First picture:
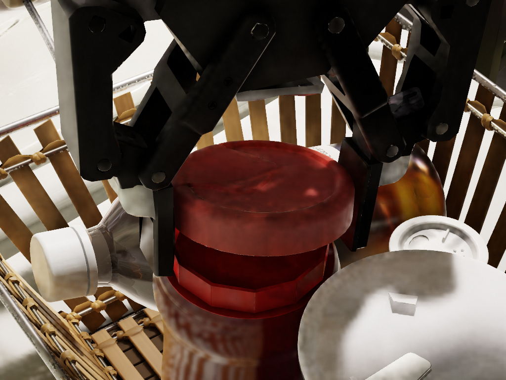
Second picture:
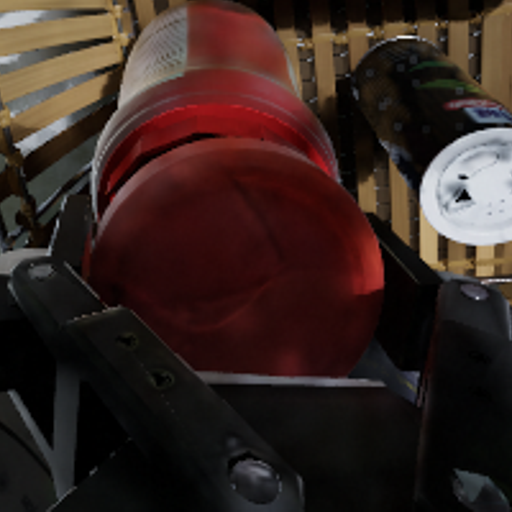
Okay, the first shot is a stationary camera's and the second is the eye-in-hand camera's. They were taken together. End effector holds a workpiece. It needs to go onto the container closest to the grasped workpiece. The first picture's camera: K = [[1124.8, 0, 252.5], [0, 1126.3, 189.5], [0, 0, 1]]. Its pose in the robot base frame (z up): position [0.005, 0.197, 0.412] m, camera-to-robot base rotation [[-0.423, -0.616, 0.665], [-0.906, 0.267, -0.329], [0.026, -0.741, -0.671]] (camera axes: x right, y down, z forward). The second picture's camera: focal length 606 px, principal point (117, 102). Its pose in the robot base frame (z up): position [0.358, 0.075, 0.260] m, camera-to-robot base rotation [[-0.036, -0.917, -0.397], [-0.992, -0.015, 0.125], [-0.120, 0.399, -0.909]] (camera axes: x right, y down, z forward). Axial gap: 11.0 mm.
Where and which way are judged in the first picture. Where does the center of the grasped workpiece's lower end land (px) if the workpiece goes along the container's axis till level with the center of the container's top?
(258, 232)
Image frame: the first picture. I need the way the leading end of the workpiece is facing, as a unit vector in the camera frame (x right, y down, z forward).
[-0.03, 0.89, 0.45]
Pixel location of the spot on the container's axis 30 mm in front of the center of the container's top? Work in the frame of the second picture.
(217, 321)
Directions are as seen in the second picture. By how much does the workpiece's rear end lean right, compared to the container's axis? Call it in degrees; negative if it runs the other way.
8
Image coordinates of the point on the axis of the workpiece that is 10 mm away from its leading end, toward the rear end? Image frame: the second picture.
(235, 289)
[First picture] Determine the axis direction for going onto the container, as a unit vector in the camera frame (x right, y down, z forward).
[-0.03, 0.74, 0.67]
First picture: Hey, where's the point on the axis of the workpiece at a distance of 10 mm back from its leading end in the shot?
(260, 184)
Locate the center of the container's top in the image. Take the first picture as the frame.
(249, 232)
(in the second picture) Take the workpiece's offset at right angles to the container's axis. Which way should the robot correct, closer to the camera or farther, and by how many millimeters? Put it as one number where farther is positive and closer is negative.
-2 mm
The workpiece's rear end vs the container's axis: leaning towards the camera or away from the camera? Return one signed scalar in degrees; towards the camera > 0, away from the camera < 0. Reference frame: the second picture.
13
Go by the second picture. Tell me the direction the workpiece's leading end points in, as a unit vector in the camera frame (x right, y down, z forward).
[0.01, -0.17, 0.99]
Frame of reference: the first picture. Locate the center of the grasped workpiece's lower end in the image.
(259, 210)
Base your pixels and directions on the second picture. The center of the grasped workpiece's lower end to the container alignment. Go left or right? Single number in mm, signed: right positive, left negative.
-3
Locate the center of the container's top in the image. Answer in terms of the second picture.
(214, 235)
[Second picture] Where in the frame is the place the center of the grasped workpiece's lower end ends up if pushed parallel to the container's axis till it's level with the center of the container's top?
(226, 241)
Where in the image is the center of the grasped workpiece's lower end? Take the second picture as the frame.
(228, 269)
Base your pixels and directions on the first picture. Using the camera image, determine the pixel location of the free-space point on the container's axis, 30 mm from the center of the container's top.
(251, 168)
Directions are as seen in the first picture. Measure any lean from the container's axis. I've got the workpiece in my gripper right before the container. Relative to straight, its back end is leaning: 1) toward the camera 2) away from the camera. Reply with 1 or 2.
2
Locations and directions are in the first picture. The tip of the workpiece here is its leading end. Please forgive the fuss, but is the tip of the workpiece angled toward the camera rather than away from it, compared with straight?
Yes
